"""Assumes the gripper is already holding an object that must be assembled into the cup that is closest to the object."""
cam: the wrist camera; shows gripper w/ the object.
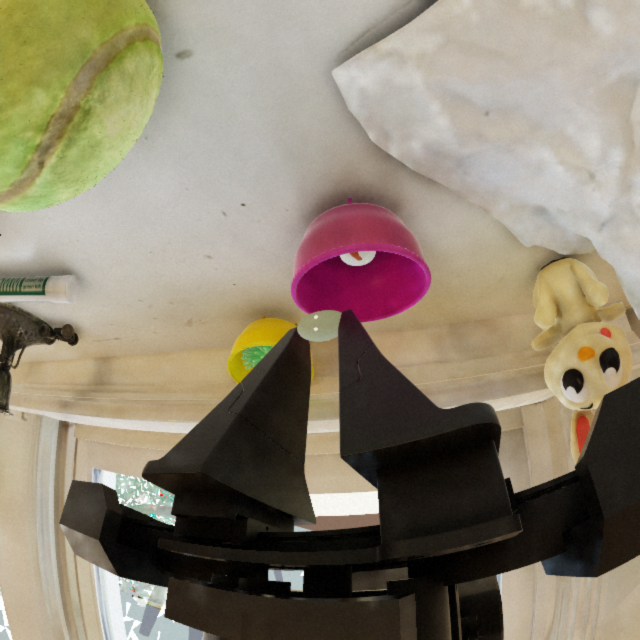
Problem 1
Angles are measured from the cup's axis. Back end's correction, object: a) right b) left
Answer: b
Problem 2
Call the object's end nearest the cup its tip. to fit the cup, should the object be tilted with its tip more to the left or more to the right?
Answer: right
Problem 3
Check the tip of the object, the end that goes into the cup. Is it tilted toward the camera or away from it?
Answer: Toward the camera
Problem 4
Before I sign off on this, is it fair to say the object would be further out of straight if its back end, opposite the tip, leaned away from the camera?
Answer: Yes
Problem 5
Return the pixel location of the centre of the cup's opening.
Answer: (362, 292)
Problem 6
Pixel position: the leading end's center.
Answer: (321, 319)
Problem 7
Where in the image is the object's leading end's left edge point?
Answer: (297, 324)
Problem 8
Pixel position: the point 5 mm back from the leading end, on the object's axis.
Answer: (323, 330)
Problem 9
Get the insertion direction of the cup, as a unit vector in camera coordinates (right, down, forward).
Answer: [-0.04, -0.90, 0.44]
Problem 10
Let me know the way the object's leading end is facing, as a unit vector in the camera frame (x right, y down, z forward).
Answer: [-0.17, -0.89, 0.41]
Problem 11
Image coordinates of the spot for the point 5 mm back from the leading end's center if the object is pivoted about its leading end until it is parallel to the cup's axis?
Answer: (321, 330)
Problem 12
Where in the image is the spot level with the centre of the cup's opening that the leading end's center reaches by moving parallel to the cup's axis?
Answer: (320, 295)
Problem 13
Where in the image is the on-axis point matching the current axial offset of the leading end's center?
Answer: (364, 316)
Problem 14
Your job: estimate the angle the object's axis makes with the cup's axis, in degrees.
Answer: 8
